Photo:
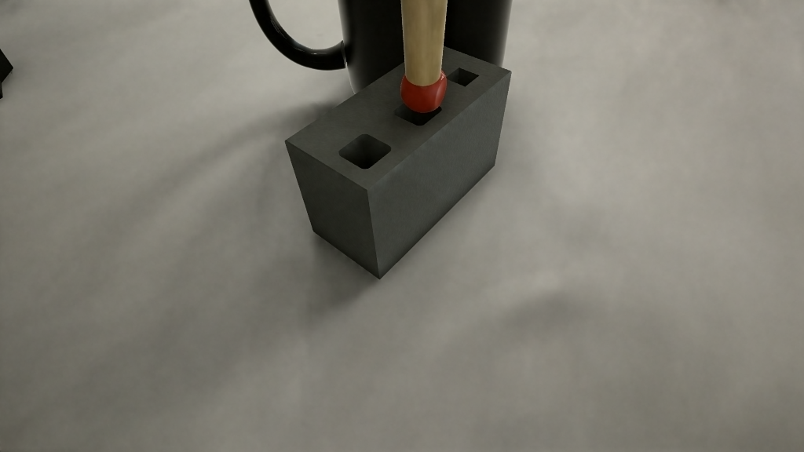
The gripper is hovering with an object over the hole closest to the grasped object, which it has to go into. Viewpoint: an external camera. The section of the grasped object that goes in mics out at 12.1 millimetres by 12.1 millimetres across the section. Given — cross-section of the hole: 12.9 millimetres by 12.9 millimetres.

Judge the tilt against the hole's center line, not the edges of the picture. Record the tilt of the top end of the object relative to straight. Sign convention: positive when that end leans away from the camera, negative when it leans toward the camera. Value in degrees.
-8.7°
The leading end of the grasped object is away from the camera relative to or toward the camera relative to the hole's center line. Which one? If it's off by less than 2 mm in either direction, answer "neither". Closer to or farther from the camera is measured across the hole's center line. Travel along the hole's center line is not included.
neither
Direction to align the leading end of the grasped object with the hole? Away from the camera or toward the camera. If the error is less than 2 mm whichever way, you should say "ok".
ok
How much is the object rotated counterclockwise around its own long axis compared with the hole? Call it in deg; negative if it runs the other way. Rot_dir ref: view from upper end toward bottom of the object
13.8
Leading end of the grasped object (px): [423, 103]
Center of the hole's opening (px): [417, 110]
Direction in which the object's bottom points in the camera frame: [0.03, 0.51, 0.86]
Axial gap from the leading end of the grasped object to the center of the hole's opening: 2 mm
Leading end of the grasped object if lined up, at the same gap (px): [417, 104]
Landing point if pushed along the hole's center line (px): [423, 109]
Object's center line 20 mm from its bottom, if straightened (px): [423, 45]
